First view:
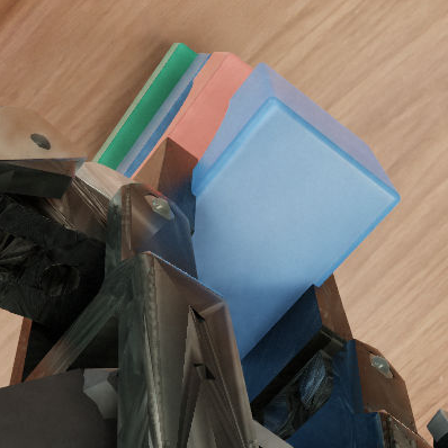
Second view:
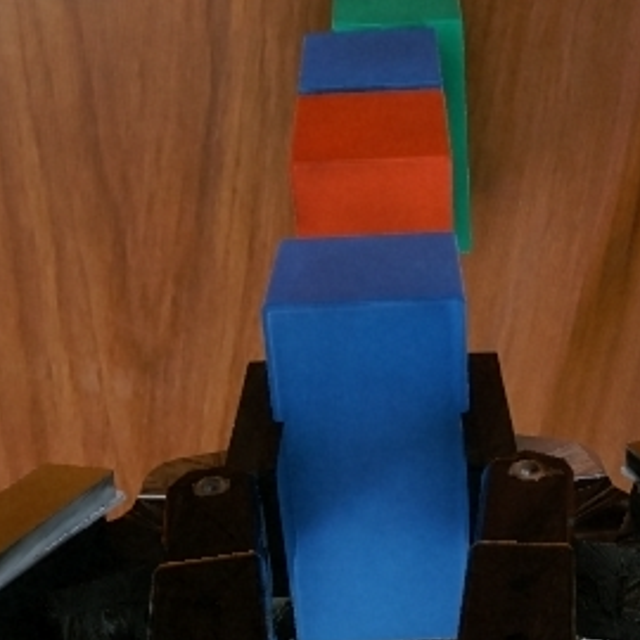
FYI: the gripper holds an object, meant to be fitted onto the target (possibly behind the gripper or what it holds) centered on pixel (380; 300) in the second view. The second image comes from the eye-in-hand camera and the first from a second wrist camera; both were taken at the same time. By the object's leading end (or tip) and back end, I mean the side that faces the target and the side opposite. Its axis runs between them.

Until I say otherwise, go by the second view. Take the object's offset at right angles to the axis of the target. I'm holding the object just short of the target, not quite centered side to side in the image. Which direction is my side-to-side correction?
Rightward.
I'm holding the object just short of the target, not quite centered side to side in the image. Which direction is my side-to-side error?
Leftward.
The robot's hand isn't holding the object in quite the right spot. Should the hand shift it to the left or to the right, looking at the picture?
It should shift it to the right.
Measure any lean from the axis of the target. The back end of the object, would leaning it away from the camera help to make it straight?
Yes
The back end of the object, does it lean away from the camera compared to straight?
No
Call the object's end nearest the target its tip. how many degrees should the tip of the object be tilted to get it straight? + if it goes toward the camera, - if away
+12°
